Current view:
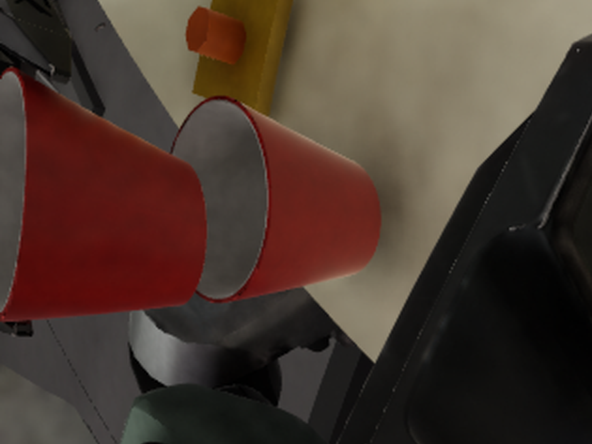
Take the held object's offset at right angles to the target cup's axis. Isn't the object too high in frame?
No

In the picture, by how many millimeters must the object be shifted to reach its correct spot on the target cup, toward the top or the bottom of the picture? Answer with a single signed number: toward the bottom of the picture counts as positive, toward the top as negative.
-9.8 mm

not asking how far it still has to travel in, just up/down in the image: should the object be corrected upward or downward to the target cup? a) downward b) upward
b

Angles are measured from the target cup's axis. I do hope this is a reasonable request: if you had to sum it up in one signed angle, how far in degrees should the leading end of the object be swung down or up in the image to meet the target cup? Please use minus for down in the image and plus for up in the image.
+2°

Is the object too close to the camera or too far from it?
Too close

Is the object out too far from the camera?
No

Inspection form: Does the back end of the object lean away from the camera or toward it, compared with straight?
The back end leans 6° away from the camera.

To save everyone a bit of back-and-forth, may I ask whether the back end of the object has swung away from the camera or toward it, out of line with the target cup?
Away
